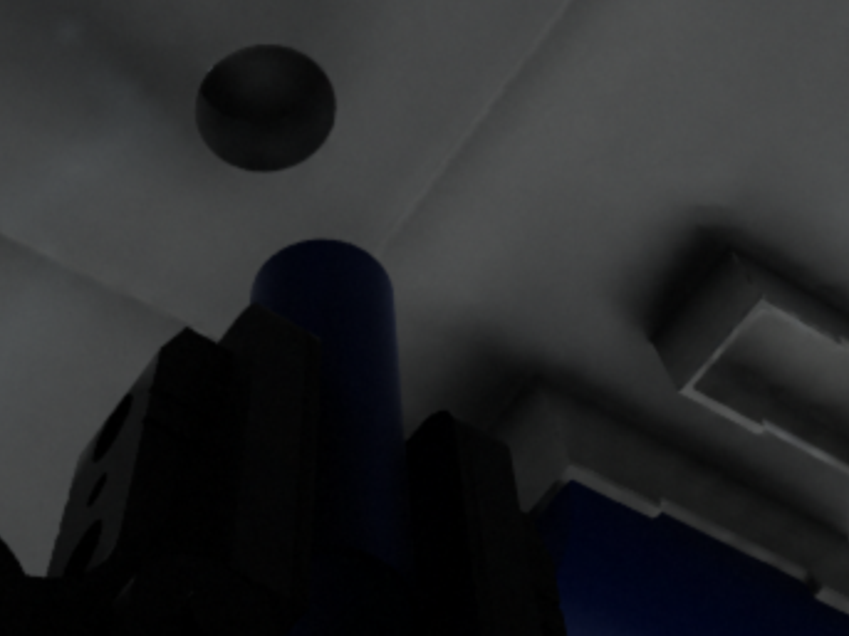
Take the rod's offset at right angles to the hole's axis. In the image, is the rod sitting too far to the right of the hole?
Yes
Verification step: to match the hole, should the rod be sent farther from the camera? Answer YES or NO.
NO
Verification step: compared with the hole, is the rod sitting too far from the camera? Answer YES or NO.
YES
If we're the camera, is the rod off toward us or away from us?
away from us
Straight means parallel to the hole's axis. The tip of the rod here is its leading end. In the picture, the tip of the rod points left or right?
right
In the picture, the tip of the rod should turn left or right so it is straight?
left
